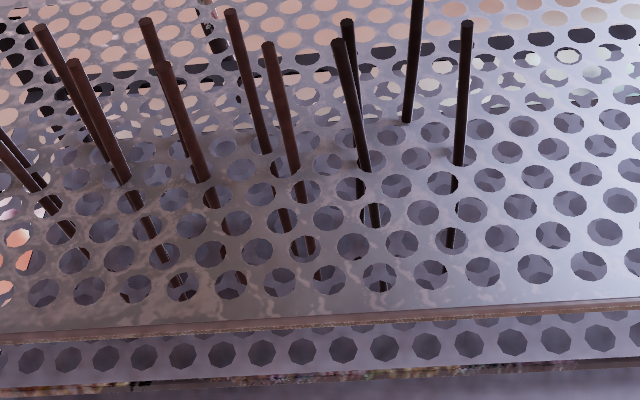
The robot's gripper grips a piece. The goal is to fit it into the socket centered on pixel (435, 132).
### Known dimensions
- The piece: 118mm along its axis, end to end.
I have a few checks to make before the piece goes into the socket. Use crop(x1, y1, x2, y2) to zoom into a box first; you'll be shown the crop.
crop(330, 10, 490, 170)
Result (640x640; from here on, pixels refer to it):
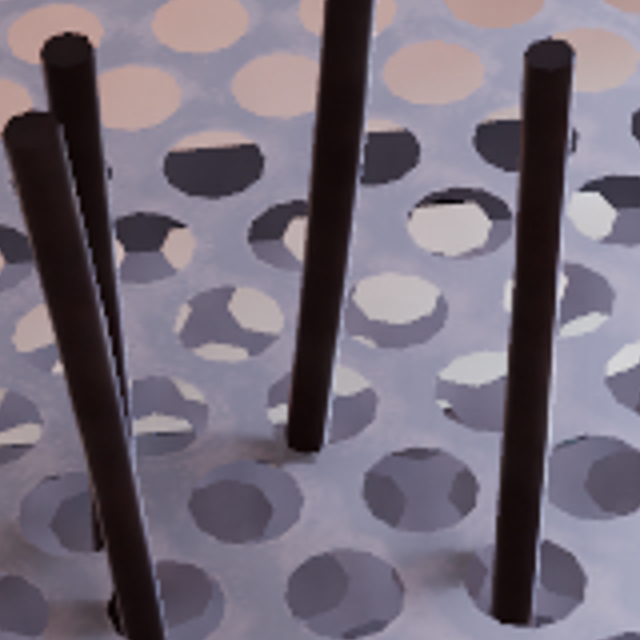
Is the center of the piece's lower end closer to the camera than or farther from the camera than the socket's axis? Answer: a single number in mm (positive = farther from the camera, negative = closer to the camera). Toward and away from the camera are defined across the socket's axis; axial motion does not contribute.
4
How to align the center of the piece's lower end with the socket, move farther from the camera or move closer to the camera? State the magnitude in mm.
4 mm closer
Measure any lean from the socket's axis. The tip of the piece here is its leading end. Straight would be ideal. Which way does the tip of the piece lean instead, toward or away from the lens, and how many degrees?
Away from the lens, 3°
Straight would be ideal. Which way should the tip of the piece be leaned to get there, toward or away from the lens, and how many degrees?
Toward the lens, 3°
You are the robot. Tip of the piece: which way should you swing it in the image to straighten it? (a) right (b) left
a
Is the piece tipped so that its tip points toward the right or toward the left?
Its tip points toward the left.
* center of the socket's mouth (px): (420, 489)
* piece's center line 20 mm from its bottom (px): (315, 230)
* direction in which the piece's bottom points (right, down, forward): [0.08, 0.56, 0.82]
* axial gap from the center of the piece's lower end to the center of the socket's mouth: 1 mm
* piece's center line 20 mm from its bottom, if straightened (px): (305, 220)
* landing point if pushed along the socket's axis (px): (306, 447)
